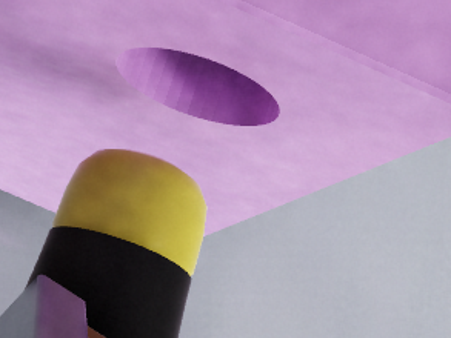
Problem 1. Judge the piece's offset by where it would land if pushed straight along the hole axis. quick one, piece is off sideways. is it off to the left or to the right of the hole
to the left

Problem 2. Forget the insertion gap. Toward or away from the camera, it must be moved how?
Toward the camera
